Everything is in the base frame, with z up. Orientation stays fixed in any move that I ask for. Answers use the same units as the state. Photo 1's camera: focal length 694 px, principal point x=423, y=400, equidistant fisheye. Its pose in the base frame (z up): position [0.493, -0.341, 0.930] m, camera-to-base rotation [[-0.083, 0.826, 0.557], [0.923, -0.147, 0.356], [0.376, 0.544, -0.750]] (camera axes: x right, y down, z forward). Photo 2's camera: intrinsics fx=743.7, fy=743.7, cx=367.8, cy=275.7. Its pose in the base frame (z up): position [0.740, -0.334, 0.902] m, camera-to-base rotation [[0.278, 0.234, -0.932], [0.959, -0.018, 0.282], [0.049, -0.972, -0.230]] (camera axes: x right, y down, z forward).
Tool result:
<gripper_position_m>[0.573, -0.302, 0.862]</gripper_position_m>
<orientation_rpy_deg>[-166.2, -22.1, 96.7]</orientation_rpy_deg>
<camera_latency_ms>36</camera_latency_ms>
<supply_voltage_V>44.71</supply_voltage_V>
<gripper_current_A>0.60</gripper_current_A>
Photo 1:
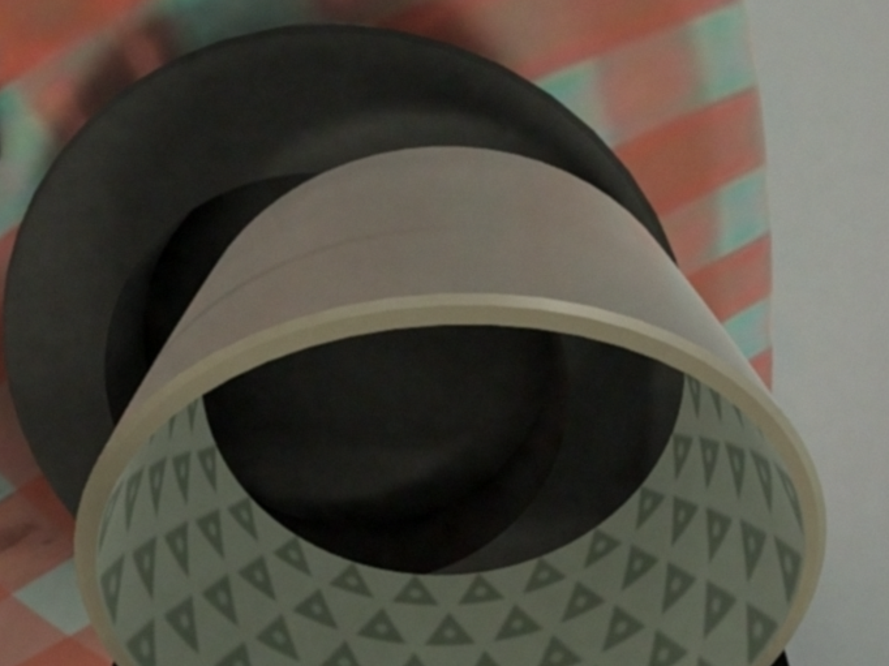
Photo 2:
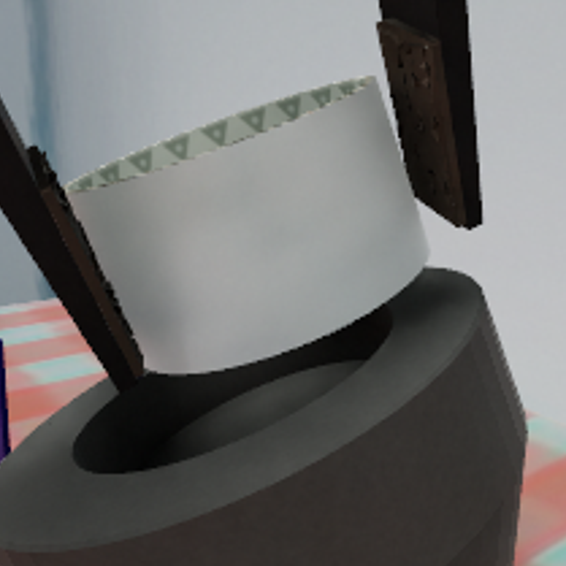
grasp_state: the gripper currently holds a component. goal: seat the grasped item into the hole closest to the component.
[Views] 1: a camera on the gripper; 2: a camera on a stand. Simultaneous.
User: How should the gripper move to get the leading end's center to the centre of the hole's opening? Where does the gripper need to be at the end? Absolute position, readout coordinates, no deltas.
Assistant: [0.583, -0.315, 0.844]
